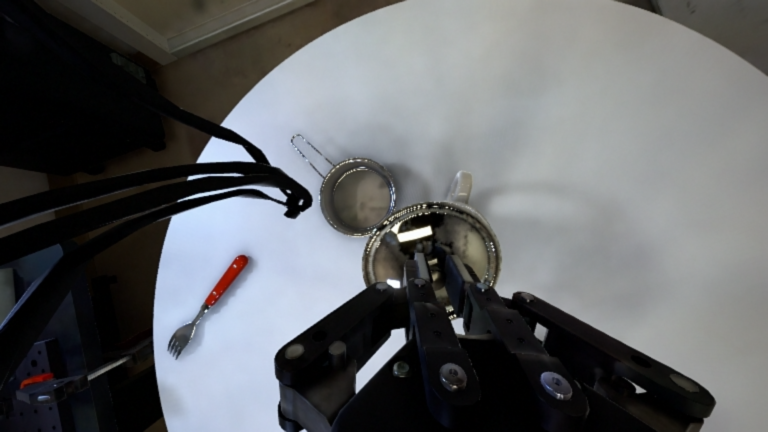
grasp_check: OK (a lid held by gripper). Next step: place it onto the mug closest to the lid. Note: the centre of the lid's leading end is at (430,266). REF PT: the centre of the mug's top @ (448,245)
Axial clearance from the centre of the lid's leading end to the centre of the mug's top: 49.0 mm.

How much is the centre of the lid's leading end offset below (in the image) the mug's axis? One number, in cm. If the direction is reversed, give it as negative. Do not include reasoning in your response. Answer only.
1.03

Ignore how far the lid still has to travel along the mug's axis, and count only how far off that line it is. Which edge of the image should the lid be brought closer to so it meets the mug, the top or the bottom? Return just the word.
top

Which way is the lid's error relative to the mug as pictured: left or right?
Left

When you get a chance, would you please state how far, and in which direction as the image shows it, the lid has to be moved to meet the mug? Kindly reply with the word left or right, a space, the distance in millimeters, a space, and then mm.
right 18.3 mm

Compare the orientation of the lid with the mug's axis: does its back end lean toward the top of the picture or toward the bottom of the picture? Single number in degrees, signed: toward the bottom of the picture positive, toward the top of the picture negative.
20

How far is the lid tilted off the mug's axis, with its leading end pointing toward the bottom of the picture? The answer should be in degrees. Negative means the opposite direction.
-20

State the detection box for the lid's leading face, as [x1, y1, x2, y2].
[371, 210, 490, 314]

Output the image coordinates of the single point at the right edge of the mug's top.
(495,246)

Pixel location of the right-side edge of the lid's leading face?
(490,264)

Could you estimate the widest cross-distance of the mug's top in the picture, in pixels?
93 px

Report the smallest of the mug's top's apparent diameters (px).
89 px

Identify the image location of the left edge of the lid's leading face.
(371,268)

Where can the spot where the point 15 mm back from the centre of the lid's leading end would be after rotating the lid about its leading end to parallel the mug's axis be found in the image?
(431,270)

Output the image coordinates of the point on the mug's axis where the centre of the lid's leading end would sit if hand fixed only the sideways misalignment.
(456,252)

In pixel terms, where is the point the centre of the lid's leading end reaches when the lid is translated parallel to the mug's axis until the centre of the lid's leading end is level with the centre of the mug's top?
(427,256)
